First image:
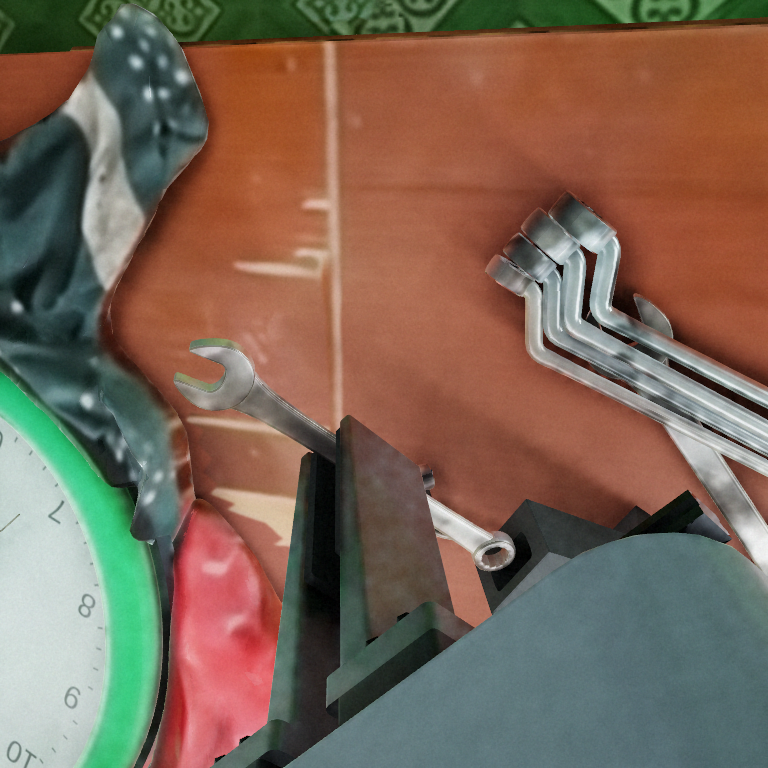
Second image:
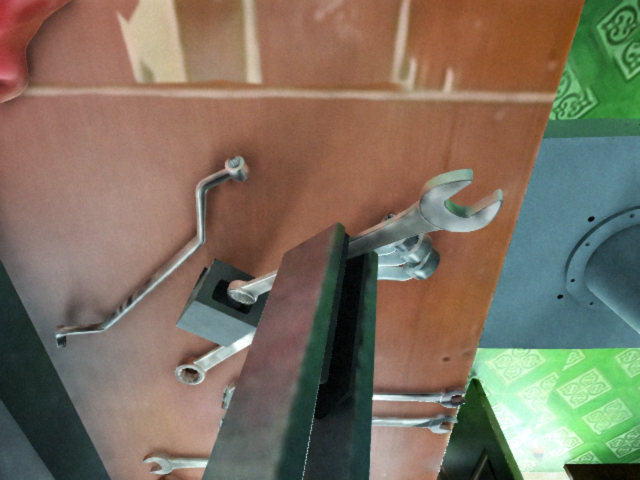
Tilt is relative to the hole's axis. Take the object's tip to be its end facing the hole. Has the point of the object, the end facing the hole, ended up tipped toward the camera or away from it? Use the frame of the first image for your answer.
Away from it

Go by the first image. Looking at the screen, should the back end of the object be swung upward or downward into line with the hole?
downward
